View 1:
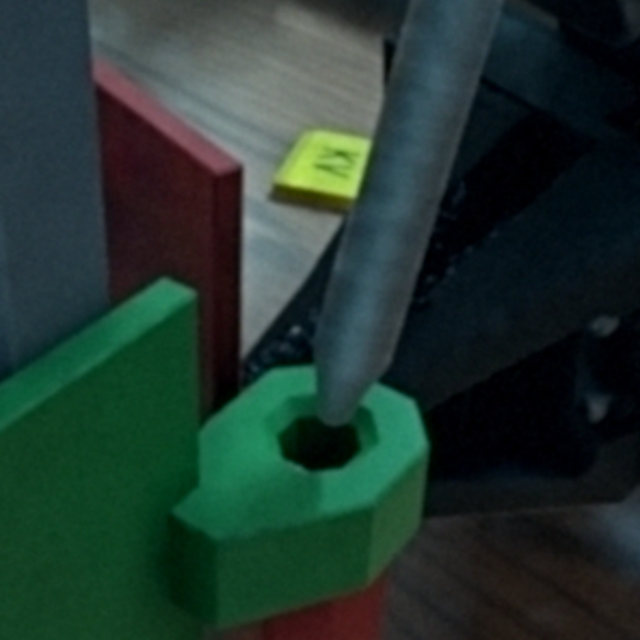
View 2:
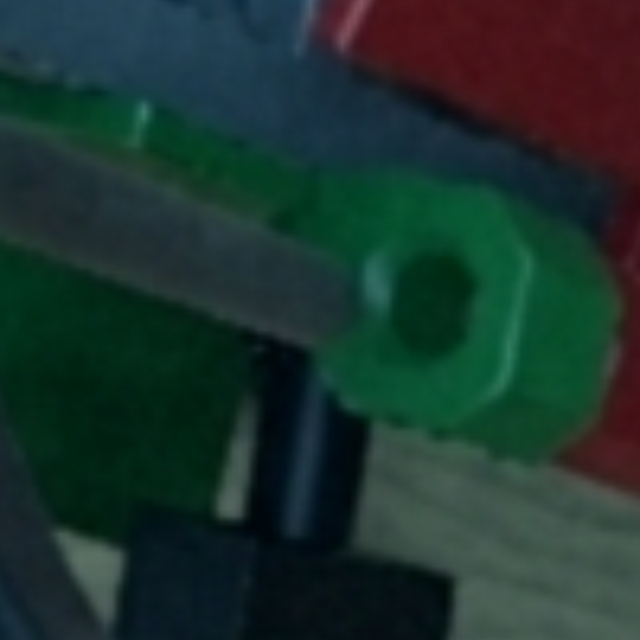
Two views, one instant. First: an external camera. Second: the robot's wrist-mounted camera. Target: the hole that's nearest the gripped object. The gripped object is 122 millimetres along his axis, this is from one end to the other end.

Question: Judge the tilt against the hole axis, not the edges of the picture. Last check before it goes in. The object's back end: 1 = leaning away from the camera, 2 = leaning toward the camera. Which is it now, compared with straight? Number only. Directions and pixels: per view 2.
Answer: 2
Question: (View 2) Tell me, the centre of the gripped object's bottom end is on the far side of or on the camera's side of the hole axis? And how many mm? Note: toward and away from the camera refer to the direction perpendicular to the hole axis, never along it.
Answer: far side, 2 mm
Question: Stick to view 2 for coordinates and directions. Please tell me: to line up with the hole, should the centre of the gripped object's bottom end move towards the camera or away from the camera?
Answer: towards
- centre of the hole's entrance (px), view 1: (320, 431)
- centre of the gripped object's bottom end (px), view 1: (330, 420)
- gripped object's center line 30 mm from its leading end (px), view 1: (442, 47)
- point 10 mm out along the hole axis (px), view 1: (325, 333)
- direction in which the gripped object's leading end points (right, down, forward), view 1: [-0.30, 0.91, 0.30]
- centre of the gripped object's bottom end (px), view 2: (346, 312)
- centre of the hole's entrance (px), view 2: (417, 298)
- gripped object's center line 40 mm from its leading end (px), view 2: (80, 209)
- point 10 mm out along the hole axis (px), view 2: (318, 258)
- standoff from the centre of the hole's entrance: 4 mm
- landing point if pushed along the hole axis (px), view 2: (385, 327)
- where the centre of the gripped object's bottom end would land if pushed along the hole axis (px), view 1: (328, 457)
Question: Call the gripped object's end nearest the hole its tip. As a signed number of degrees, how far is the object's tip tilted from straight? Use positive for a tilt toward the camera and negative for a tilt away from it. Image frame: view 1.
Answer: +14°
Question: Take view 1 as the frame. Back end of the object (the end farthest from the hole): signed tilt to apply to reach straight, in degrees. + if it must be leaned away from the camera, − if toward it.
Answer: -14°
